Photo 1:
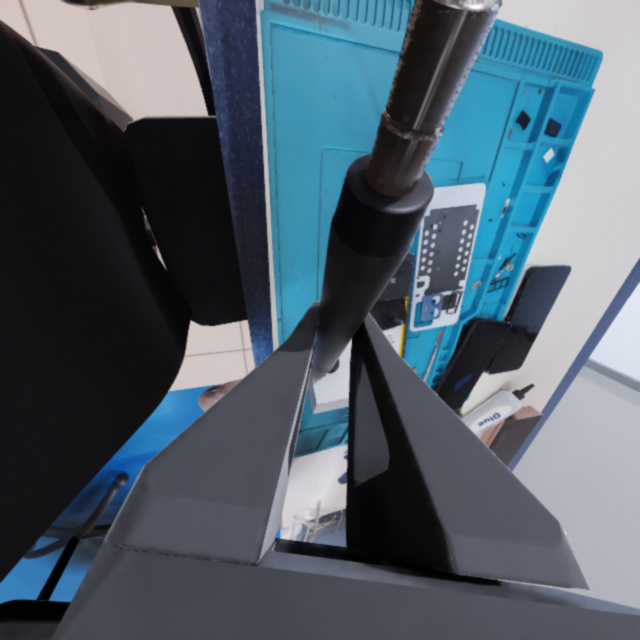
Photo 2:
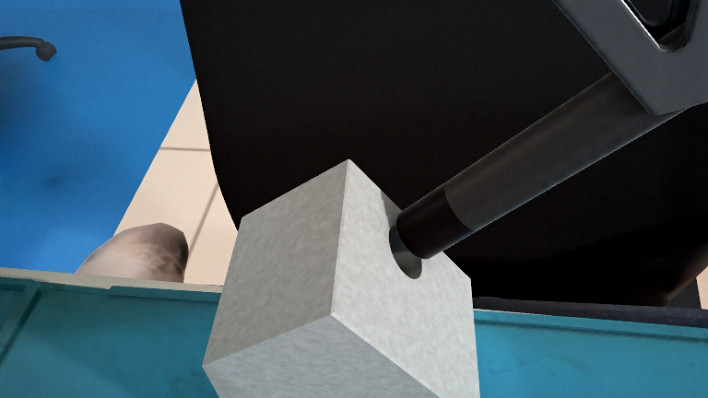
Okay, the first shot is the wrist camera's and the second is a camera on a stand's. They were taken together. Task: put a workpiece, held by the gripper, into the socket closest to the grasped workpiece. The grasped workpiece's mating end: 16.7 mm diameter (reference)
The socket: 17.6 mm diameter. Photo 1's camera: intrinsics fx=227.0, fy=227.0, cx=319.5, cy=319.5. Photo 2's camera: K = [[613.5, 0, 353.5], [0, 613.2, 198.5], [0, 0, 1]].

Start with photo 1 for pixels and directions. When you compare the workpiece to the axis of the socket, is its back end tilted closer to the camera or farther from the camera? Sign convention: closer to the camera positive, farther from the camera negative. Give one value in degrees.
7.6
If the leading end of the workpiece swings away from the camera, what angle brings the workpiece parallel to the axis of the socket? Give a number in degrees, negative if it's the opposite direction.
-7.6
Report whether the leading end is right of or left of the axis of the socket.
left
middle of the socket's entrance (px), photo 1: (328, 362)
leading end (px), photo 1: (323, 362)
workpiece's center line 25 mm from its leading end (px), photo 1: (326, 354)
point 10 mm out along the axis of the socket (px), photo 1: (329, 357)
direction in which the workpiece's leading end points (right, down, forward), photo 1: [-0.06, 0.38, 0.92]
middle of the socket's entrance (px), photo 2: (405, 251)
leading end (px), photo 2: (413, 236)
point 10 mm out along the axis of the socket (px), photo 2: (433, 239)
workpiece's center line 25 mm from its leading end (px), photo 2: (479, 195)
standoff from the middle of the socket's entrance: 2.8 mm
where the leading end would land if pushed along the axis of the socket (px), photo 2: (405, 239)
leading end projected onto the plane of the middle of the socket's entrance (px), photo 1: (322, 363)
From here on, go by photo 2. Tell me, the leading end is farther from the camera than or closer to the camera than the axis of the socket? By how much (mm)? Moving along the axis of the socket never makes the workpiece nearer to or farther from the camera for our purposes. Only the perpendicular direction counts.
3.1 mm farther
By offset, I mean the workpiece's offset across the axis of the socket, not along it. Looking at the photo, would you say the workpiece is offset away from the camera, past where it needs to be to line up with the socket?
Yes
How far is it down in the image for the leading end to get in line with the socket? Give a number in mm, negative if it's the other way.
3.3
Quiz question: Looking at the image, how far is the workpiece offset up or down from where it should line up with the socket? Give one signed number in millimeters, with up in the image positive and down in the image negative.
+3.3 mm
